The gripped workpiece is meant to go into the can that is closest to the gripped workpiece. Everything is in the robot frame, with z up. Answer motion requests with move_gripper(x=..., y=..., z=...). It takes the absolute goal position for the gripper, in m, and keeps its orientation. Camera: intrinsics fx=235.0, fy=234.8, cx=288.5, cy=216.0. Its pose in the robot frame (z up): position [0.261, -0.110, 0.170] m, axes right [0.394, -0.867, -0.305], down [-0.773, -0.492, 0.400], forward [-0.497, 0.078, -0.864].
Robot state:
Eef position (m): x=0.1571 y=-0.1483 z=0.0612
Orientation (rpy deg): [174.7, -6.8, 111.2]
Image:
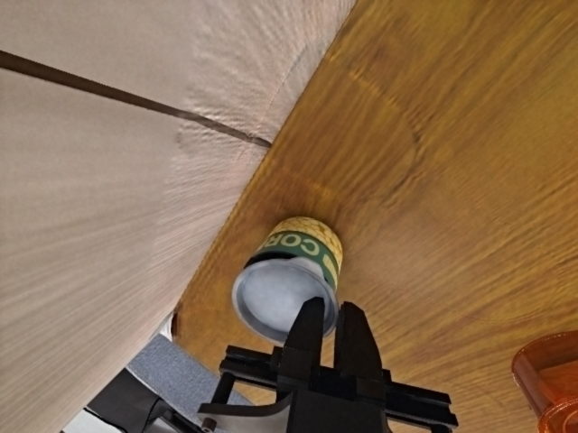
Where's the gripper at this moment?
x=0.1571 y=-0.1483 z=0.0612
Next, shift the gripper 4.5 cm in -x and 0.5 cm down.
move_gripper(x=0.1121, y=-0.1483, z=0.0562)
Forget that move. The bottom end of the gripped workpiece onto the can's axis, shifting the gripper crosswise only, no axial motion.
move_gripper(x=0.1540, y=-0.1465, z=0.0612)
